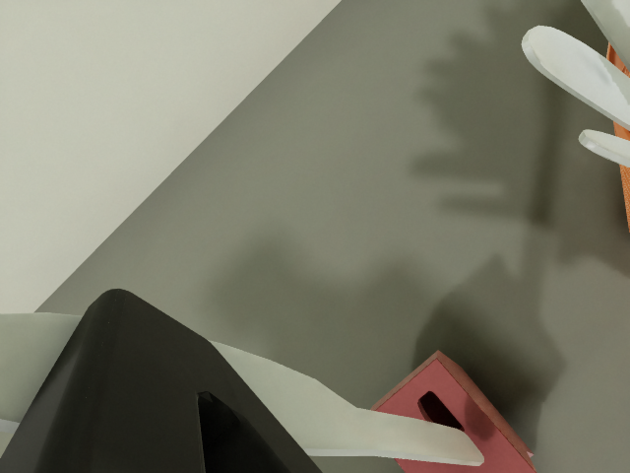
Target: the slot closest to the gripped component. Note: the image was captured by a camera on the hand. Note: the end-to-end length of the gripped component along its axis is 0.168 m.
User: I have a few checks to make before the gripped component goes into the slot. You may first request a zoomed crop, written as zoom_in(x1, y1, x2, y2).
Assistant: zoom_in(380, 263, 590, 473)
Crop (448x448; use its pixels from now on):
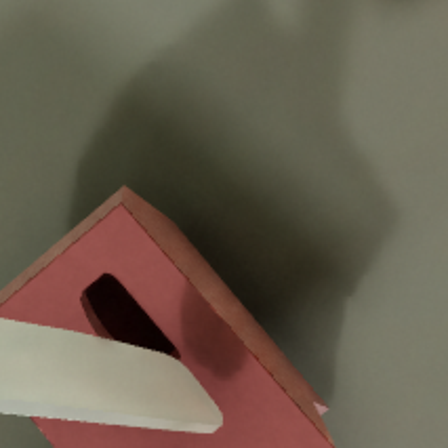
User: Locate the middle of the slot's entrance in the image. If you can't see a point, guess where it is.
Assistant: (126, 330)
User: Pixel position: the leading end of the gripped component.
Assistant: (197, 394)
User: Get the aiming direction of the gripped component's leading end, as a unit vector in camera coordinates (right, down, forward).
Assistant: [0.43, 0.33, 0.84]
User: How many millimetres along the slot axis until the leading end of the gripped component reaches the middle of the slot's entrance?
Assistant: Unclear from nearly end-on: probably 3 to 24 mm. A side view would help.
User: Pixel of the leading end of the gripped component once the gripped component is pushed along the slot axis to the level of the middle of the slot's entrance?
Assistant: (196, 383)
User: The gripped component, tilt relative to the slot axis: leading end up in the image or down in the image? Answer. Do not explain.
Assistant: Down
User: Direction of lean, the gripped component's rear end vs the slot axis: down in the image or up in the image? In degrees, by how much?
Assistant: Up, 14.2°
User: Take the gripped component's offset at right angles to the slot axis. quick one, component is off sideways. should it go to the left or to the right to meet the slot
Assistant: to the left
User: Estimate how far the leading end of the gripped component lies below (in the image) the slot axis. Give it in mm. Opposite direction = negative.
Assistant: 7
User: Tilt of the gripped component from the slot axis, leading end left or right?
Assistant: Right
